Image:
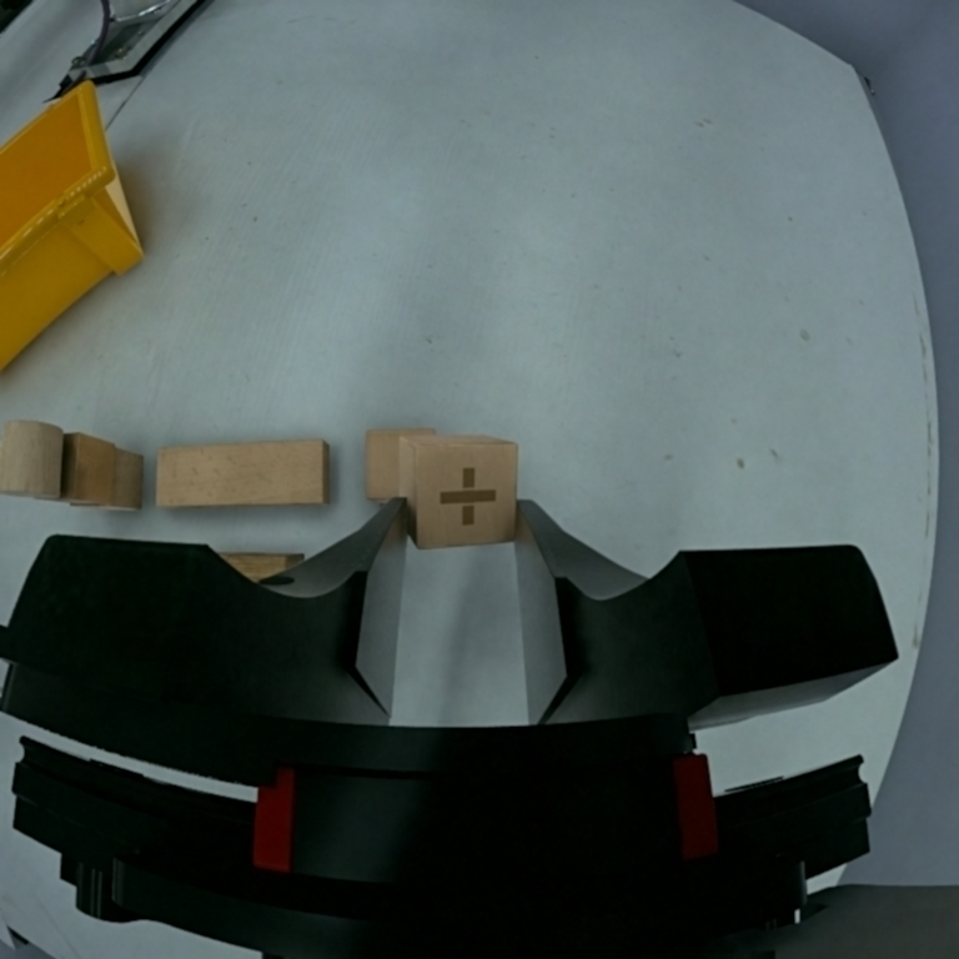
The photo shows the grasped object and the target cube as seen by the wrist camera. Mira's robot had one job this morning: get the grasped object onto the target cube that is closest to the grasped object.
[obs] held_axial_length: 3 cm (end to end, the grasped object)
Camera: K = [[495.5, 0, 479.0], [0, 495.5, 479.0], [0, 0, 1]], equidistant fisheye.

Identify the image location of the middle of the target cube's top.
(400, 463)
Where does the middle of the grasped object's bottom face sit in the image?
(442, 478)
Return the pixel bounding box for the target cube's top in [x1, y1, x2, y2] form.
[365, 427, 436, 499]
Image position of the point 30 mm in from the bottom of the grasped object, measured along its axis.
(468, 496)
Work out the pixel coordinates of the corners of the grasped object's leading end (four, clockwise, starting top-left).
(398, 435), (485, 434), (483, 518), (399, 523)
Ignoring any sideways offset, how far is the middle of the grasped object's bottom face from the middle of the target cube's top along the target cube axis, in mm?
Can't tell exactly from nearly end-on: about 37 to 59 mm. A side view would help.
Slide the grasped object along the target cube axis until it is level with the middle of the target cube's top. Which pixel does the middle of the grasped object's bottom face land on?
(441, 489)
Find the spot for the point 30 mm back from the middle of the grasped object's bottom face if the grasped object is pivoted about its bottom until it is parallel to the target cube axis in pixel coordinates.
(443, 466)
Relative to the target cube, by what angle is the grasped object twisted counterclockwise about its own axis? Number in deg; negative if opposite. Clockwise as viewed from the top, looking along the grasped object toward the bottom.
1
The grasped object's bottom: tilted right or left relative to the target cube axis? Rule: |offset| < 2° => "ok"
Left
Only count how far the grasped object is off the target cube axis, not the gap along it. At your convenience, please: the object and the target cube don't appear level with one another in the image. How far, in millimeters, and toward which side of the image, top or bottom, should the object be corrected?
Toward the top, 11 mm
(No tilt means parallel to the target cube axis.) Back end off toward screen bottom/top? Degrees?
Toward screen bottom, 16°
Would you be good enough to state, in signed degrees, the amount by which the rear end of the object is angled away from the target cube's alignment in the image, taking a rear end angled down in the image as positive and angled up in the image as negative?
+16°
